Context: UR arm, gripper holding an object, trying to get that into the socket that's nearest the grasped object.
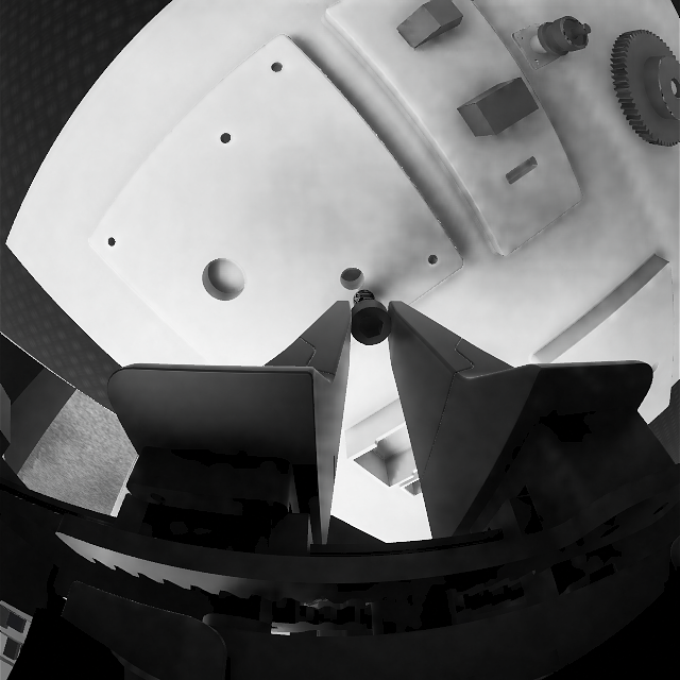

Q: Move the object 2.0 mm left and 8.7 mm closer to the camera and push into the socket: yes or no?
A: No. Tilt the object's tail end 7° farther from the camera, pivoting on its leading end. Then make that move, and guide it straight in.
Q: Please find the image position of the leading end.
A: [363, 299]
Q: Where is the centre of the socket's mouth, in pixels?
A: [352, 278]
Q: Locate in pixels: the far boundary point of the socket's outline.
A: [355, 289]
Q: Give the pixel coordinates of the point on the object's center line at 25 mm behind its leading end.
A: [370, 323]
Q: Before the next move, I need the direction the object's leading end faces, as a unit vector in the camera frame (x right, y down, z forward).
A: [-0.02, -0.41, 0.91]
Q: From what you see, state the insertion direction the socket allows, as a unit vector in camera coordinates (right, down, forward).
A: [-0.06, -0.50, 0.86]
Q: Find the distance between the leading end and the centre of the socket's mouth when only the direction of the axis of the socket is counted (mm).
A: 1.8 mm
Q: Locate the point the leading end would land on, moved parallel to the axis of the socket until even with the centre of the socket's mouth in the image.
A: [363, 297]
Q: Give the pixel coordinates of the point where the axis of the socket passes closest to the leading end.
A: [352, 280]
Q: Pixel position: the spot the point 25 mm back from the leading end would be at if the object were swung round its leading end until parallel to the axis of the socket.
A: [373, 331]
